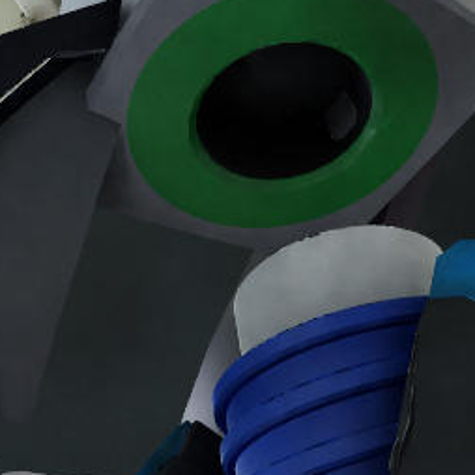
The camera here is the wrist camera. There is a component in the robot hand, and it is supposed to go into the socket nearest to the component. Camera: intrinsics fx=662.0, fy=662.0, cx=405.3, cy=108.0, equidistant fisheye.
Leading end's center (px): [341, 289]
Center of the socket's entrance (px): [287, 122]
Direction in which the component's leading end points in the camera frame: [-0.28, -0.66, 0.70]
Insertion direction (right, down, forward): [-0.34, -0.63, 0.70]
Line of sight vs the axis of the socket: 43°
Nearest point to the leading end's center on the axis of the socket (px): [341, 282]
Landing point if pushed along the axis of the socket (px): [287, 131]
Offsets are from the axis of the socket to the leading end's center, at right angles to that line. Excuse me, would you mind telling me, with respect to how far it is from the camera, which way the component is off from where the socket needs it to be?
Too far from the camera
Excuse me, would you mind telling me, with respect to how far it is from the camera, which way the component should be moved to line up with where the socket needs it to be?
Nearer the camera
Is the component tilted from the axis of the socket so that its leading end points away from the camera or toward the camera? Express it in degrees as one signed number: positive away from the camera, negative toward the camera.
-1
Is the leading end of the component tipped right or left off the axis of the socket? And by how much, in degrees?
Right, 3°
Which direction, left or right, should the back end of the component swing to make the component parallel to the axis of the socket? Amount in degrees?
Right, 3°
